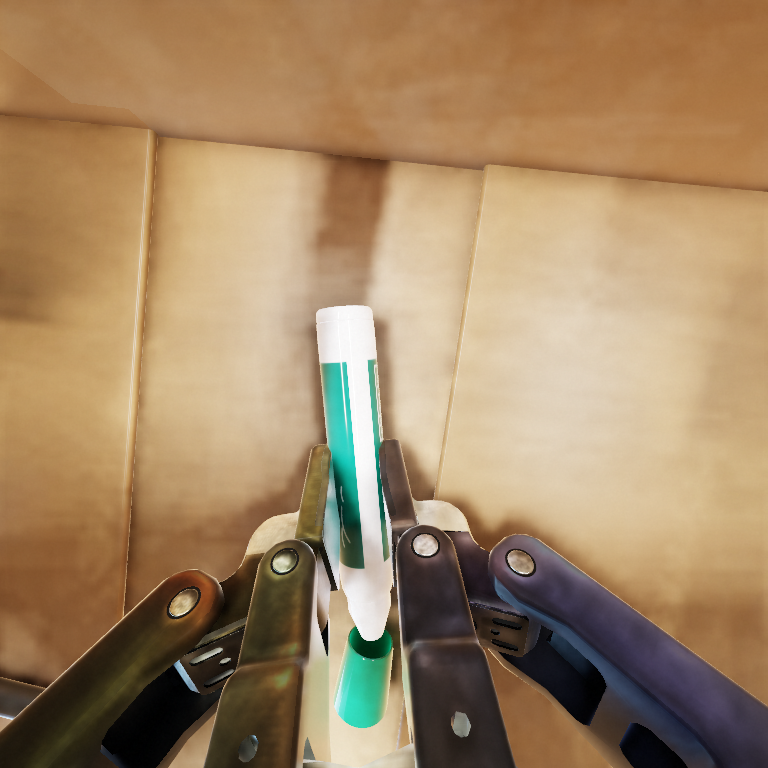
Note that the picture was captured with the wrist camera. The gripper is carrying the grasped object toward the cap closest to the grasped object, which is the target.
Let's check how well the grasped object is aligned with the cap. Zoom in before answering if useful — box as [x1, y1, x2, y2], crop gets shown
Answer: [270, 490, 470, 690]
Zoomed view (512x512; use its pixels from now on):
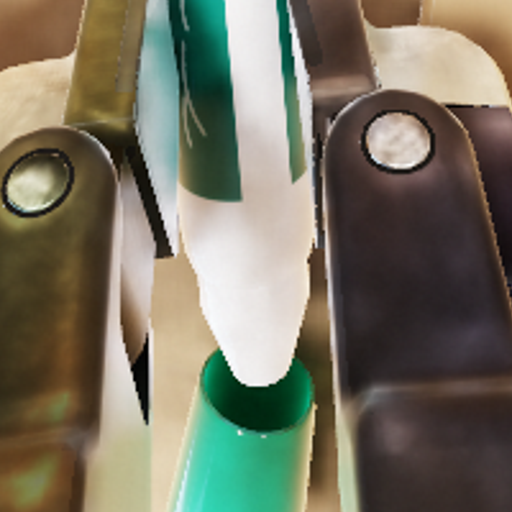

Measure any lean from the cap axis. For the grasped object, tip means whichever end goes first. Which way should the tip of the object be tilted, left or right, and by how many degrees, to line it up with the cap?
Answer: Left, 13.6 degrees

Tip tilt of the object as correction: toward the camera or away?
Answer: As correction, the tip should be tilted 2.0° toward the camera.

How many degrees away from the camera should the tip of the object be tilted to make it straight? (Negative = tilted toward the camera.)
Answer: -2.0°

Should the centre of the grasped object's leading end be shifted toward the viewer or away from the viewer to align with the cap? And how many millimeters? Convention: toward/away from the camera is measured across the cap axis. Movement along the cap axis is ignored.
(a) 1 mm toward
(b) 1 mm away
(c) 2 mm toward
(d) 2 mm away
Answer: d

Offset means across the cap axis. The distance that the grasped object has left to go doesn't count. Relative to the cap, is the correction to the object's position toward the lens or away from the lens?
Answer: Away from the lens

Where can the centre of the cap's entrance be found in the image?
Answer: (257,384)

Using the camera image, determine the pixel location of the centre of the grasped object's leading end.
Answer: (261,361)

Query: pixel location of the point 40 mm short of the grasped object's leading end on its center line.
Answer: (235,75)

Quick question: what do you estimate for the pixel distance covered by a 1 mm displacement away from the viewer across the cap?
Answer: 6.0

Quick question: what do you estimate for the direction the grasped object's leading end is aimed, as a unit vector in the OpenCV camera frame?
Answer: [0.08, 0.99, 0.10]

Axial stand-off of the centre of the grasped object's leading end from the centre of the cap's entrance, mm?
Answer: 5 mm

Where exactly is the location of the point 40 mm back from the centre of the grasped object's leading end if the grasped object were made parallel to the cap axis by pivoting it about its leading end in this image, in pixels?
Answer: (309,76)

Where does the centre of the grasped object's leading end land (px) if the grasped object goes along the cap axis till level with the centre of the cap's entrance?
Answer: (255,394)

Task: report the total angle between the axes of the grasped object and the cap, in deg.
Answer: 13.7°

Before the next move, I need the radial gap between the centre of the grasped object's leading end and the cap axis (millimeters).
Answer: 2 mm
